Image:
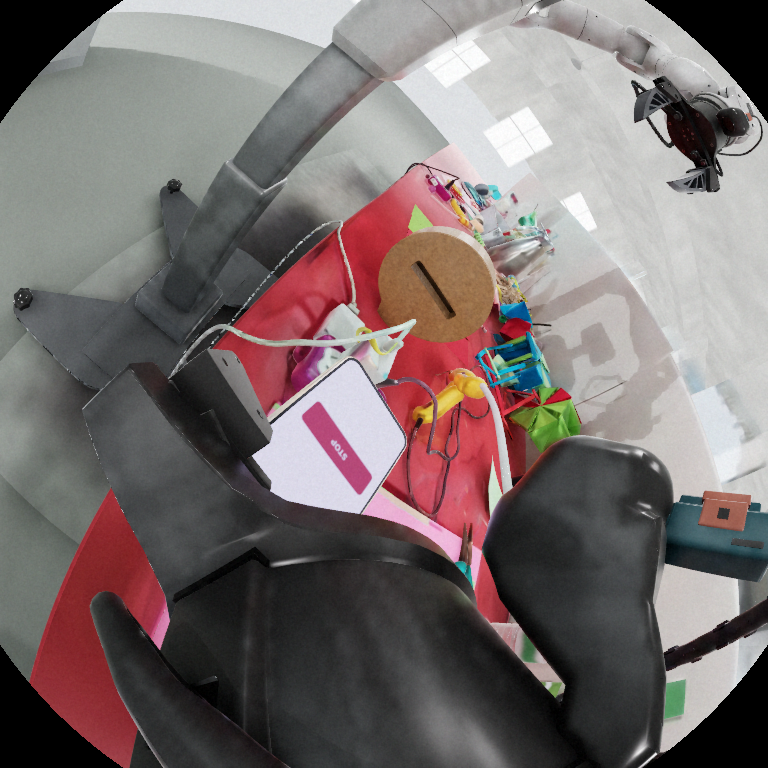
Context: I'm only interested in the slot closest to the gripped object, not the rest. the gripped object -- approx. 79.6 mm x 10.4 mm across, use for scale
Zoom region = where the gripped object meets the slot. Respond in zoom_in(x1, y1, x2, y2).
zoom_in(170, 180, 620, 630)
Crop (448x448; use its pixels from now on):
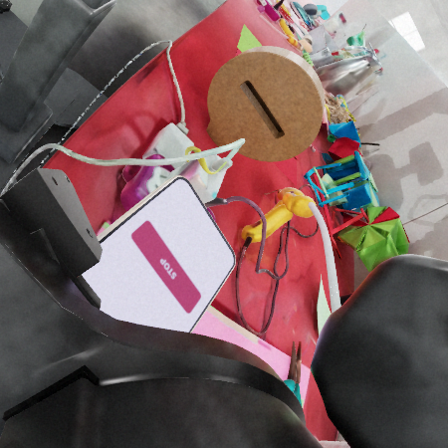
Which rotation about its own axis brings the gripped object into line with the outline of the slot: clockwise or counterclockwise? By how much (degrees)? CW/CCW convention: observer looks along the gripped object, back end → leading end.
counterclockwise, 1°
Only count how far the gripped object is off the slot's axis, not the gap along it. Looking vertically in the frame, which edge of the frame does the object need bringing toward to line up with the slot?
The top edge
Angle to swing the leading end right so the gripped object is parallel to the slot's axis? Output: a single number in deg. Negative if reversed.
-5
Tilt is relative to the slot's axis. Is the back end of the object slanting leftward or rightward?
It slants leftward.
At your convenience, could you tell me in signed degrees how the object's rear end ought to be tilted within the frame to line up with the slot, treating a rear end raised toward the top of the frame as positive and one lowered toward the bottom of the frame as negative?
-6°
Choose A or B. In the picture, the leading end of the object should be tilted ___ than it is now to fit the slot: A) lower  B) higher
B
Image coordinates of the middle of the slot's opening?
x=262, y=110
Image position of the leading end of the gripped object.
x=208, y=218
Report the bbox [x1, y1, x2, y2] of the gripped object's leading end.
[178, 176, 236, 256]
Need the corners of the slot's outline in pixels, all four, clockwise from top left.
x=238, y=85, x=248, y=79, x=285, y=134, x=275, y=139
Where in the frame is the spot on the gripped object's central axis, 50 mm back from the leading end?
x=171, y=259
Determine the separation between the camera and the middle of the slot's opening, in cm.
40.2 cm
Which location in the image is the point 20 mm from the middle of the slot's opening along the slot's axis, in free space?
x=258, y=115
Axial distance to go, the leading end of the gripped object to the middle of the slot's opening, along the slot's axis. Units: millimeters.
Hard to tell from this far: probably 186 to 227 mm. A closer look would settle it.
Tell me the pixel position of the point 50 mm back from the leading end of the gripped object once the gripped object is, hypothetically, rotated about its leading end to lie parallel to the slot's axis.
x=178, y=267
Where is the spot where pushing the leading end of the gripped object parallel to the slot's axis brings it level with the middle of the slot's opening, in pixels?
x=270, y=115
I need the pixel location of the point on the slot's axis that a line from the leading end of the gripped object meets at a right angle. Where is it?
x=195, y=209
